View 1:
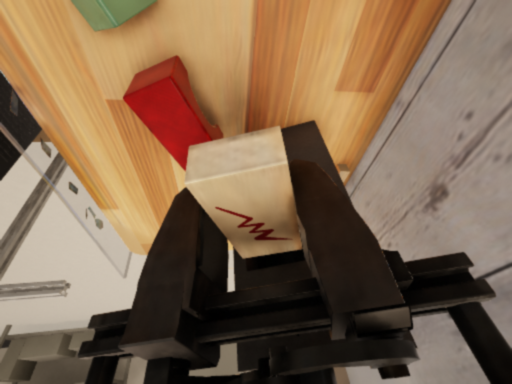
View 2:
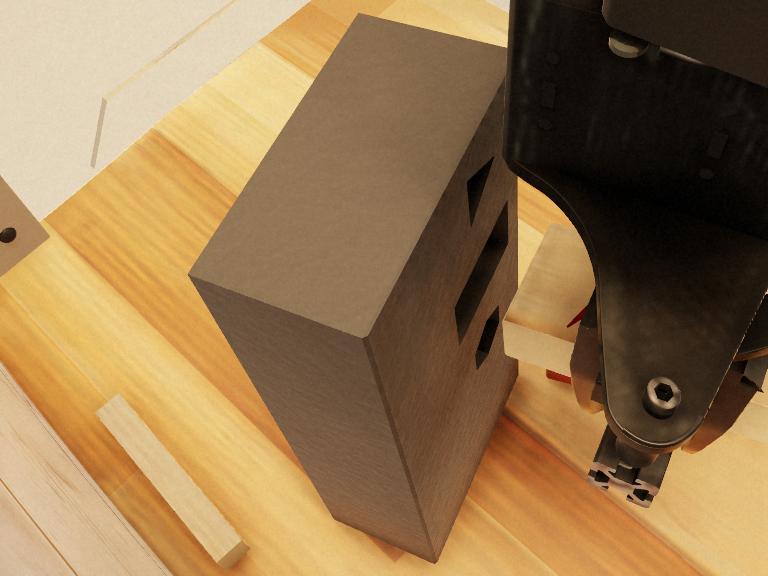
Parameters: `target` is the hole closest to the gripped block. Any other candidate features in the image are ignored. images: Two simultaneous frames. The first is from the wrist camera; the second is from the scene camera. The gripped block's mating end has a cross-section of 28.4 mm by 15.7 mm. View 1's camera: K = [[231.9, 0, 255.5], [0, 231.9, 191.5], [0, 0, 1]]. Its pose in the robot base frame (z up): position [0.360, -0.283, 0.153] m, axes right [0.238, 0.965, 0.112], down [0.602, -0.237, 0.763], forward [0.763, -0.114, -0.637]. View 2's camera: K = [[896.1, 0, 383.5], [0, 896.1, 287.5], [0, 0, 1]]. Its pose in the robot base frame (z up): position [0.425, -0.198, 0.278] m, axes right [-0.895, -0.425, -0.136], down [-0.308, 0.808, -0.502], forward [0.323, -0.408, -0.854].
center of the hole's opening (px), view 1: (274, 248)
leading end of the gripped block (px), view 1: (270, 239)
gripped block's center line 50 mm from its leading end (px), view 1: (244, 176)
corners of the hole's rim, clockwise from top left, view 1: (244, 238), (299, 227), (307, 259), (246, 271)
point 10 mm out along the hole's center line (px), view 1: (270, 240)
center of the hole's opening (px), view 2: (483, 273)
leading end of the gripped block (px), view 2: (526, 287)
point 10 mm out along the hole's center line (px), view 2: (524, 286)
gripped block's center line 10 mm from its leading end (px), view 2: (568, 300)
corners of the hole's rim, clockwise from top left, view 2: (507, 198), (508, 243), (459, 347), (454, 308)
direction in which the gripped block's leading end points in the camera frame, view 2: [-0.88, -0.29, 0.38]
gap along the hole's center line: 11 mm
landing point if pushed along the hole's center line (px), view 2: (483, 273)
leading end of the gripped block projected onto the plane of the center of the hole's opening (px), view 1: (274, 248)

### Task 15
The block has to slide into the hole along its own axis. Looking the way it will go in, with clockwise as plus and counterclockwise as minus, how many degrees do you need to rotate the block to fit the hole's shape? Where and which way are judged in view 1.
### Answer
-2°

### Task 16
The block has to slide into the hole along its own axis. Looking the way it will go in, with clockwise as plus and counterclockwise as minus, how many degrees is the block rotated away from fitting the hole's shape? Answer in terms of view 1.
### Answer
+2°

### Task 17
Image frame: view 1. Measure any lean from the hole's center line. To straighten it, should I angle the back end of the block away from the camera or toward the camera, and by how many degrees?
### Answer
Away from the camera, 4 degrees

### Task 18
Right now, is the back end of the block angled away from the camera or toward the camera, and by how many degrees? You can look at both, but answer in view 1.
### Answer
Toward the camera, 4 degrees

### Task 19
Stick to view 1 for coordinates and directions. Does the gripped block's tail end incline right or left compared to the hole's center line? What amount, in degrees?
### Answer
0°
